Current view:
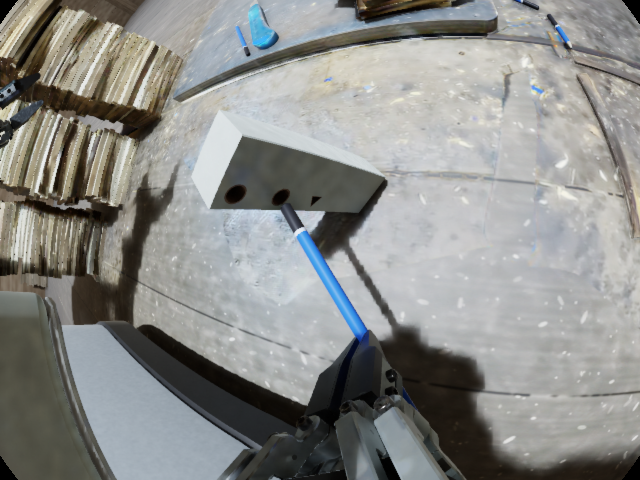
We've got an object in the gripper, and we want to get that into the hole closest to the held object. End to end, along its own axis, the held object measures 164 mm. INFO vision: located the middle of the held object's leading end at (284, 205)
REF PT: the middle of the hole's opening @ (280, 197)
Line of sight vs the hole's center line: 54°
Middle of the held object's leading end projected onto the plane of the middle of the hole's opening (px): (282, 203)
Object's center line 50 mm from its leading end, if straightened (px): (335, 265)

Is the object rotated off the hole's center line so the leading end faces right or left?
Right

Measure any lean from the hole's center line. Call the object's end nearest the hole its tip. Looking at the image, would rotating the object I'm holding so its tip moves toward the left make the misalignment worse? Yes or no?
No

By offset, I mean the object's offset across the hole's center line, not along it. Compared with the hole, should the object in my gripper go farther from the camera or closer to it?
It should go closer to the camera.

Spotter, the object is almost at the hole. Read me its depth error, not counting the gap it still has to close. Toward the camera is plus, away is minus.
-6 mm
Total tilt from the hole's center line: 9°
